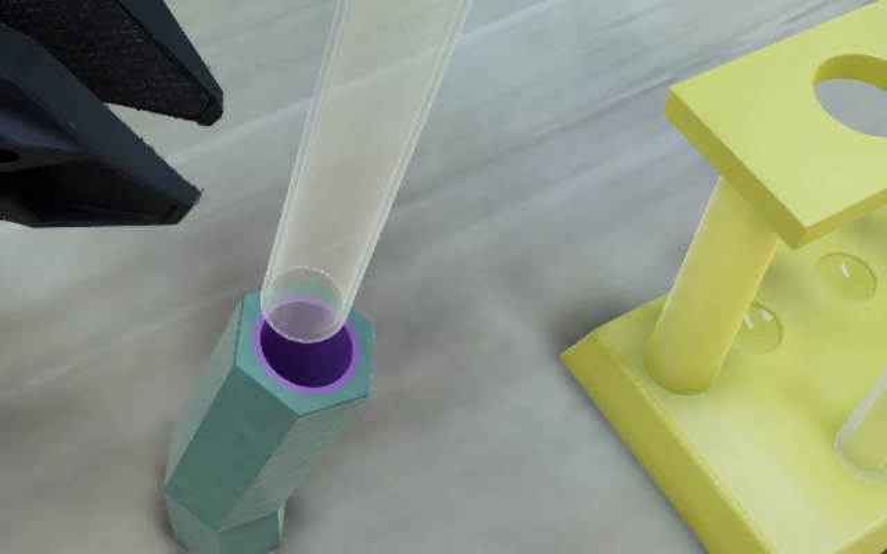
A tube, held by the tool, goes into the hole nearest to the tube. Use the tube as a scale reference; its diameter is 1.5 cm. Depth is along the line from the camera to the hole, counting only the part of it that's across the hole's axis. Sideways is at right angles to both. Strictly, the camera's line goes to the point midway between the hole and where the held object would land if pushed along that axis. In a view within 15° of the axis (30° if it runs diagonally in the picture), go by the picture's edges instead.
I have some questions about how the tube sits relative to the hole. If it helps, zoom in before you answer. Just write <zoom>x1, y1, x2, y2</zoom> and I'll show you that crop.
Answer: <zoom>90, 40, 510, 460</zoom>
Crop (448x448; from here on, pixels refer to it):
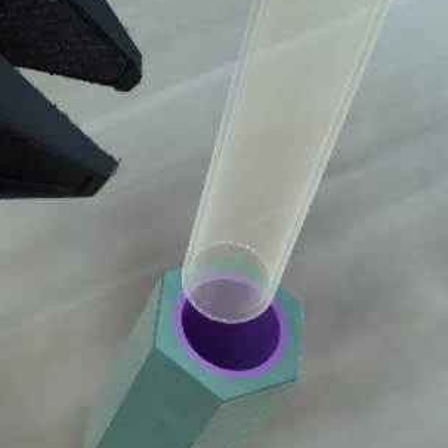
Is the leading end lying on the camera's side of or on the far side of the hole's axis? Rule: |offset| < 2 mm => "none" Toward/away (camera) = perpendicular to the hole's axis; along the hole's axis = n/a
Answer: Far side
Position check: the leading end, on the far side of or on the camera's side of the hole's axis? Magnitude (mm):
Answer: Far side, 5 mm
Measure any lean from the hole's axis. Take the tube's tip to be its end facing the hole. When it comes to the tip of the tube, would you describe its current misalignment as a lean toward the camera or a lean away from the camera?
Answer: Away
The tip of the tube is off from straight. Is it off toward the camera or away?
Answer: away
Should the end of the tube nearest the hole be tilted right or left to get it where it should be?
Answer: left
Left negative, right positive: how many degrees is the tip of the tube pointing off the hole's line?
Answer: 6°
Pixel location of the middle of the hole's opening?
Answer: (231, 324)
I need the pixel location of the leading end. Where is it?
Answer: (228, 281)
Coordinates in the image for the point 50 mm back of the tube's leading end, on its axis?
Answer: (286, 105)
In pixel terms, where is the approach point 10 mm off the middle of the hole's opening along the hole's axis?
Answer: (251, 294)
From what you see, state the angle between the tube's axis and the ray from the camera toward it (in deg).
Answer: 27 degrees
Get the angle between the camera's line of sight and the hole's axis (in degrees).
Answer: 33 degrees
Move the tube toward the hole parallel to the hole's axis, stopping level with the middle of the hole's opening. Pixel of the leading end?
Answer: (224, 289)
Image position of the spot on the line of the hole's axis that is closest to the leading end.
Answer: (236, 316)
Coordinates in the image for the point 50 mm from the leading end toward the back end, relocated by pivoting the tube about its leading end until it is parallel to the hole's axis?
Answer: (344, 91)
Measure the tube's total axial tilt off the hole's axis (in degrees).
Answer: 10 degrees
